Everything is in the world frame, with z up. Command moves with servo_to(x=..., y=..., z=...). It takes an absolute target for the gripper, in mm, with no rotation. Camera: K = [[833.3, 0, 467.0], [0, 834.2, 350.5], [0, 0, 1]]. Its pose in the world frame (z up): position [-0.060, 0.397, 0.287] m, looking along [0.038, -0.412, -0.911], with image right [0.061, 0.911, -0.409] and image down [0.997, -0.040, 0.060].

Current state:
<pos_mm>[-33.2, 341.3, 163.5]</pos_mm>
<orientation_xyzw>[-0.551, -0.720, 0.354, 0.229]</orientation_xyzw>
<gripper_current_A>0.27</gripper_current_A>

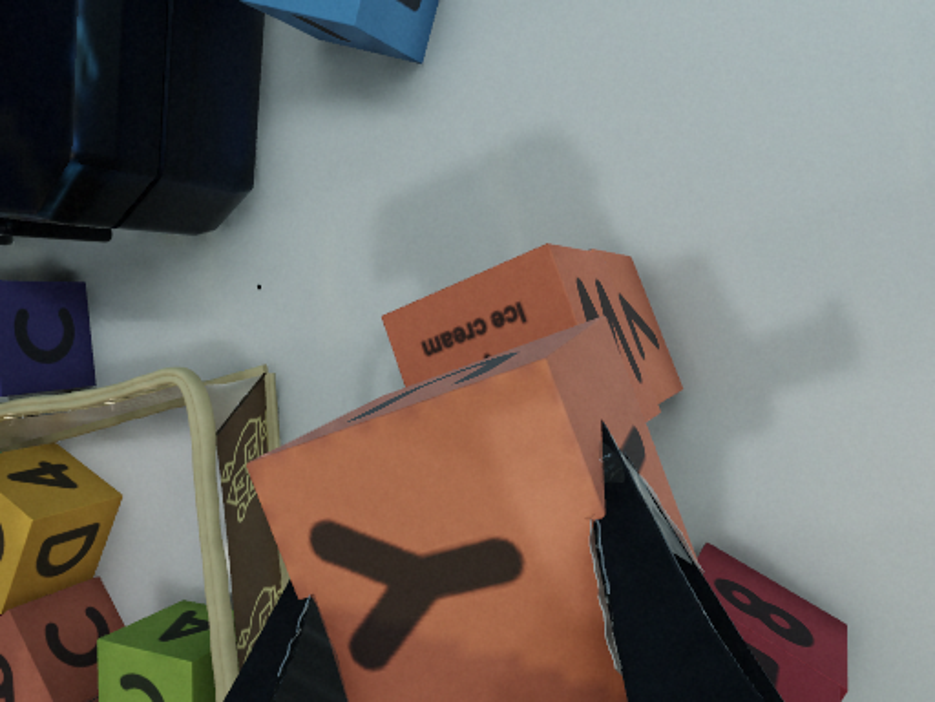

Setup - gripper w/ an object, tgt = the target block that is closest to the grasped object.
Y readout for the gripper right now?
341.3

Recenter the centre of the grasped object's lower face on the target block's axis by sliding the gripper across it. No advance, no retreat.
servo_to(x=-50.5, y=318.7, z=163.5)
